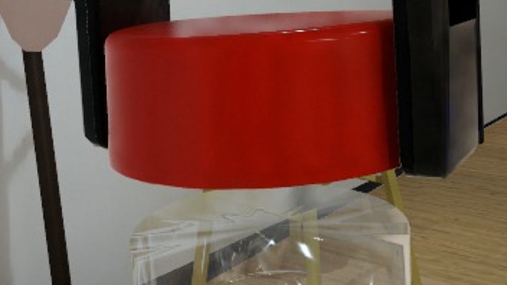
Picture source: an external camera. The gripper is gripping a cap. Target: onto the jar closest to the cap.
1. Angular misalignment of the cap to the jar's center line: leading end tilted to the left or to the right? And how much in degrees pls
0°
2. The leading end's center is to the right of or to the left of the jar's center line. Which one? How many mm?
right, 1.7 mm
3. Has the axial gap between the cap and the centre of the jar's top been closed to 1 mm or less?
no
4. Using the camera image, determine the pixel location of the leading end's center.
[272, 147]
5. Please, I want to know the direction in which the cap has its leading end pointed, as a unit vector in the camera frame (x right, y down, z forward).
[0.06, 1.00, 0.06]
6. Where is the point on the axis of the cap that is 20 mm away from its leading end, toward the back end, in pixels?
[265, 32]
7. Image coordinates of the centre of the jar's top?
[268, 226]
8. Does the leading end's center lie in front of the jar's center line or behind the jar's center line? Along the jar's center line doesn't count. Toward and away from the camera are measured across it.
in front
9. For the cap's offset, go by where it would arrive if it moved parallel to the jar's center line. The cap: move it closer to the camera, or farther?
Farther
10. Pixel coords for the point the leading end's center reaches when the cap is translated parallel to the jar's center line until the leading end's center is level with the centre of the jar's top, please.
[278, 234]
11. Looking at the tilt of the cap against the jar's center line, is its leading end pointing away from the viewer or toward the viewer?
toward
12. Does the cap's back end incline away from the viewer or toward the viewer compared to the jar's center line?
away
